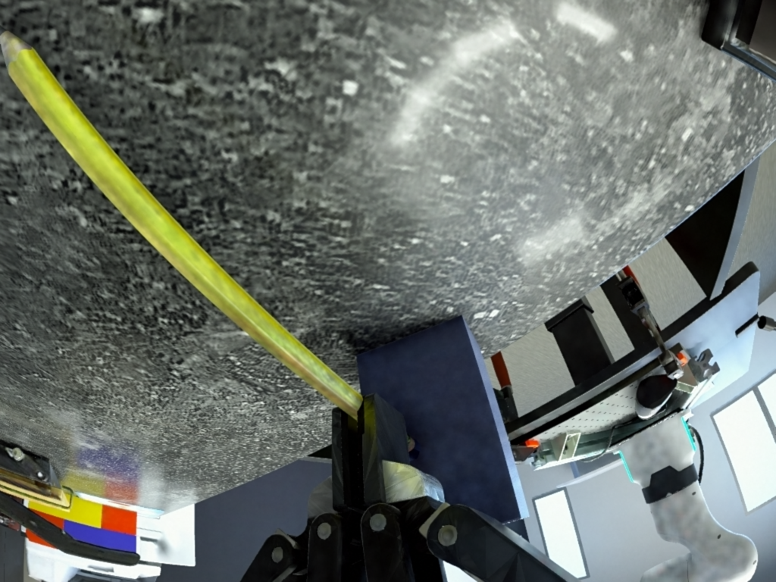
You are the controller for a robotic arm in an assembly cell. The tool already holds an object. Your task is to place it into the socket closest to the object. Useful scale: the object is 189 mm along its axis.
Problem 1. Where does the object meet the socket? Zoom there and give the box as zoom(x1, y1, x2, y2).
zoom(350, 410, 450, 510)
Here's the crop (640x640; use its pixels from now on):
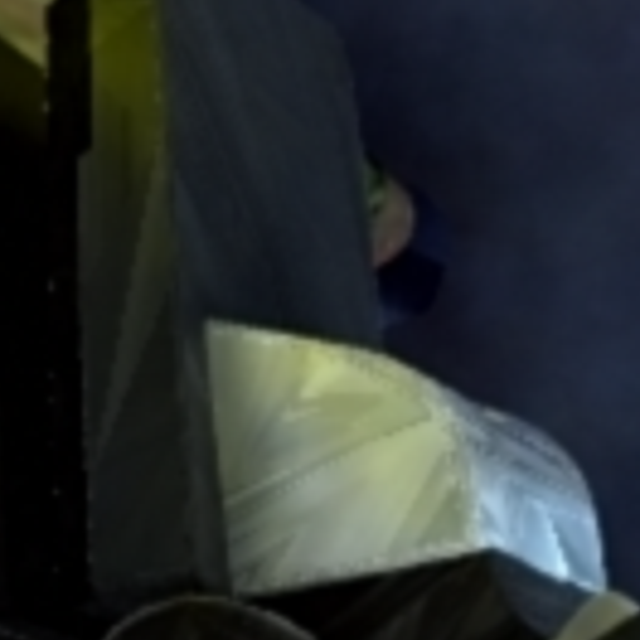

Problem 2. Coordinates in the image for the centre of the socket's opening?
(377, 251)

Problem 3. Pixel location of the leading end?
(375, 227)

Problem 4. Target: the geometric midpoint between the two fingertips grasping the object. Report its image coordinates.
(124, 6)

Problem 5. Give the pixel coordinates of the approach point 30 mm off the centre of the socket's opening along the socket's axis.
(171, 157)

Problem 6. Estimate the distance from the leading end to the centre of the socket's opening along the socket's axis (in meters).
0.0037 m

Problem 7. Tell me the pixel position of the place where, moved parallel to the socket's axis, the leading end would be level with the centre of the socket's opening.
(396, 236)

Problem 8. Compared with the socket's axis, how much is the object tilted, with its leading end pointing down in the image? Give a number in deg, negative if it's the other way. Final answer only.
6

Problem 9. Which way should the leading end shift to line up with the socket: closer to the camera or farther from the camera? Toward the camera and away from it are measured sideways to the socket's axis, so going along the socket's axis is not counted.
farther

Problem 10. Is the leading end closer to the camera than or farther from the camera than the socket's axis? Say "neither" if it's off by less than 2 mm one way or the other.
neither

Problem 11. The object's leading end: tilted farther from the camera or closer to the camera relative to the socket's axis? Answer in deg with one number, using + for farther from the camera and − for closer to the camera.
-9
